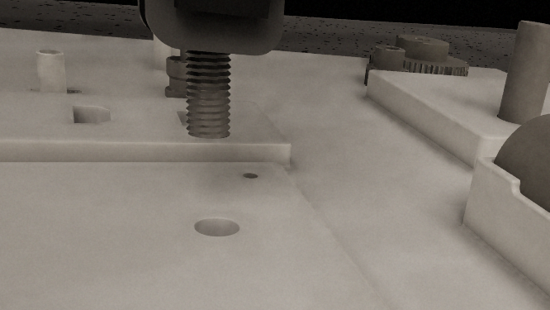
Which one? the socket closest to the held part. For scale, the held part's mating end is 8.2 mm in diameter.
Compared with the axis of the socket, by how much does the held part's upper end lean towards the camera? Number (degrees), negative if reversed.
-4.9

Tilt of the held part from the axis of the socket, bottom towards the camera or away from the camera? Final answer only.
Towards

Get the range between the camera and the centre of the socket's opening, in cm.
12.9 cm

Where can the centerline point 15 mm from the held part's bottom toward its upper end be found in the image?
[208, 55]

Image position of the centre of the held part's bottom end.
[208, 134]

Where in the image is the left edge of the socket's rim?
[194, 225]

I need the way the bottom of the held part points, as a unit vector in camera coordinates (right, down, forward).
[-0.11, 0.93, 0.34]

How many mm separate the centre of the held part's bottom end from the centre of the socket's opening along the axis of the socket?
18.9 mm

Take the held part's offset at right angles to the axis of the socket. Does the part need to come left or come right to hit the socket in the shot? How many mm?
Right, 2.1 mm

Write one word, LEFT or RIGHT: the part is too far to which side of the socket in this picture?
LEFT

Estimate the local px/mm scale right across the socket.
5.0

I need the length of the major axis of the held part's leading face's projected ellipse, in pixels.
44 px

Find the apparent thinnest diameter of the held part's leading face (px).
9 px

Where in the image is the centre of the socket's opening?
[217, 226]

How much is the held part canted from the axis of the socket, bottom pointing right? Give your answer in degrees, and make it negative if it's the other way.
1.1

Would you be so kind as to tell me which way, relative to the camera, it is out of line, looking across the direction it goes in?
Away from the camera

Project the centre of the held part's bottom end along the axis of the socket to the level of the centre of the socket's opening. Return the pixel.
[206, 220]

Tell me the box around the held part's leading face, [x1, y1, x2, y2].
[186, 129, 230, 138]
